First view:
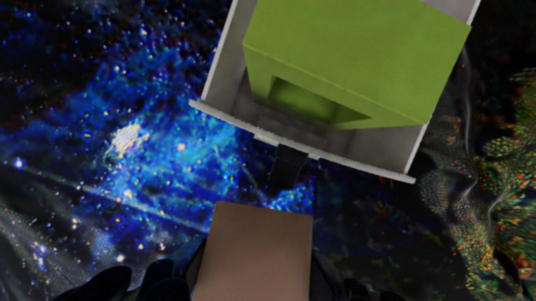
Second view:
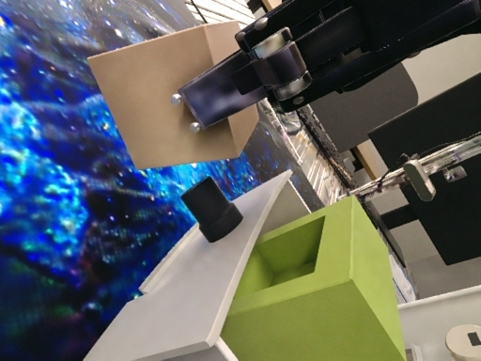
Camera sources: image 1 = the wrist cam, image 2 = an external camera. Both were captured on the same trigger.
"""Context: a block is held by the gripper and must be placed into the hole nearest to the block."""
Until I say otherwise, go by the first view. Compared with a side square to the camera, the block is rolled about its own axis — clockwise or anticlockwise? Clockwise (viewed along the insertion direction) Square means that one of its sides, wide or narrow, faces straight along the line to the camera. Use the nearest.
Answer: Clockwise
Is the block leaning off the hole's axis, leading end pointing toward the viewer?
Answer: No
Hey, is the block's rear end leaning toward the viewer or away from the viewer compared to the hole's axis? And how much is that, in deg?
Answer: 23° toward
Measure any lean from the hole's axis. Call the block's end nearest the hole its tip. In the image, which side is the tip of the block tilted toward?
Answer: Left
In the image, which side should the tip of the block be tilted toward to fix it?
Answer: Right
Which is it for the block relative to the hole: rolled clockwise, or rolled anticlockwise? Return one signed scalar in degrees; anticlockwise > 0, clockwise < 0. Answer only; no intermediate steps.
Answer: 3
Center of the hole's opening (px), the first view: (308, 106)
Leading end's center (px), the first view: (261, 208)
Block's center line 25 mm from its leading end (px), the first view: (256, 245)
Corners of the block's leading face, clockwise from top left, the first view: (216, 199), (313, 215), (290, 214), (227, 204)
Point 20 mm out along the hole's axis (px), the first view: (297, 132)
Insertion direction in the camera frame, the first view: [0.37, -0.93, -0.06]
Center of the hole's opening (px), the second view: (276, 256)
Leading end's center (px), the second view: (203, 143)
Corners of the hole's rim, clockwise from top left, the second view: (252, 246), (325, 215), (314, 272), (220, 303)
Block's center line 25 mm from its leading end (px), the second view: (190, 101)
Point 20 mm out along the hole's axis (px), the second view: (258, 230)
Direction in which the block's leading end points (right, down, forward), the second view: [0.23, 0.86, 0.45]
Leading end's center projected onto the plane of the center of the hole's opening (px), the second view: (278, 253)
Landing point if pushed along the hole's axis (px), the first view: (304, 104)
